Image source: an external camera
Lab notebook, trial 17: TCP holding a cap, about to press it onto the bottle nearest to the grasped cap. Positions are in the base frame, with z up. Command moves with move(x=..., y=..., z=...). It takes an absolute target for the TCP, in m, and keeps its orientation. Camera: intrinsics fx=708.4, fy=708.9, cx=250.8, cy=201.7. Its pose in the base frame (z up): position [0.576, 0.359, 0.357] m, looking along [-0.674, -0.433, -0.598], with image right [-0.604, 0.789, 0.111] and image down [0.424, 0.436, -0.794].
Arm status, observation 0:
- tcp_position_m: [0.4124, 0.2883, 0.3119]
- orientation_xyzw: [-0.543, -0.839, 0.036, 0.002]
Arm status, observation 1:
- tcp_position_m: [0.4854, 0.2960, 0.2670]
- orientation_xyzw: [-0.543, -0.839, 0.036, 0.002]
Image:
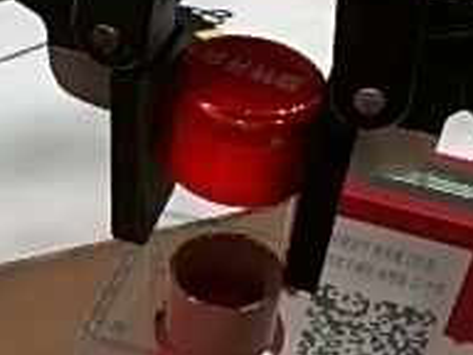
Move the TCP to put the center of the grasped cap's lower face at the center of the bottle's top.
move(x=0.4877, y=0.2982, z=0.2423)
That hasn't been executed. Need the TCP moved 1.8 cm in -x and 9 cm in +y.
move(x=0.4674, y=0.3860, z=0.2670)
